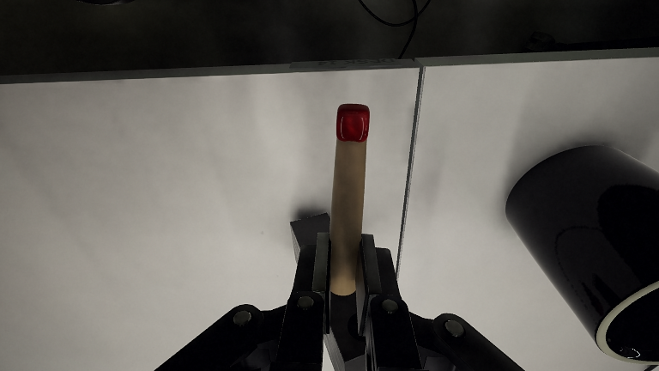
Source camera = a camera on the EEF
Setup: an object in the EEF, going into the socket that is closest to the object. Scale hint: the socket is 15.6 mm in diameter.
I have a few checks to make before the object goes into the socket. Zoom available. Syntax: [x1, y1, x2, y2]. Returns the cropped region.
[230, 141, 460, 371]
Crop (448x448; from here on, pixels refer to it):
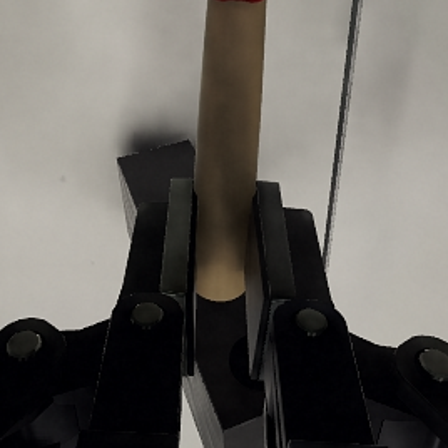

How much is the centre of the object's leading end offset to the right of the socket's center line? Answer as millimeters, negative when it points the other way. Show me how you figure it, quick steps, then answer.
Leading end at [218, 277], socket at [258, 360]
Gap along the axis ≈ 26.6 mm
Pushed straight in, it lands at [220, 341]
Its miss has a component of 38.1 px to the left
Scale that way ≈ 3.76 px/mm
Offset = 38.1 / 3.76 = 10.1 mm
Answer: -10.1

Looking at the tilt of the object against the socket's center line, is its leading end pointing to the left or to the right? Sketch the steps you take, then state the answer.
Leading end at [218, 277]
50 mm back along its center line: [230, 101]
If it were straight, that would be at [213, 112]
The difference has a component of 15.8 px to the right
At about 4.97 px/mm, that's 15.8 / 4.97 = 3.2 mm
Its rear end leans asin(3.2 / 50) = 4° that way, so its leading end points to the left
Answer: left

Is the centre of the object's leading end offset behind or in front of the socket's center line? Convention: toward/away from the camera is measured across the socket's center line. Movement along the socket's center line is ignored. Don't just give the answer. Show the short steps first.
Leading end at [218, 277], socket at [258, 360]
Gap along the axis ≈ 26.6 mm
Pushed straight in, it lands at [220, 341]
Its miss has a component of 18.0 px away from the viewer
Scale that way ≈ 3.49 px/mm
Offset = 18.0 / 3.49 = 5.2 mm
Answer: behind

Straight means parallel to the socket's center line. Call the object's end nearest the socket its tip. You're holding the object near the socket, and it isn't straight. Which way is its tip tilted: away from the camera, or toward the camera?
toward

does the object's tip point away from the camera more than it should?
no
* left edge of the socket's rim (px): [228, 359]
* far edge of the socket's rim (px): [257, 333]
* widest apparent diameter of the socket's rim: 61 px
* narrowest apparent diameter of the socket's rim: 55 px
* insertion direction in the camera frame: [0.04, 0.83, 0.55]
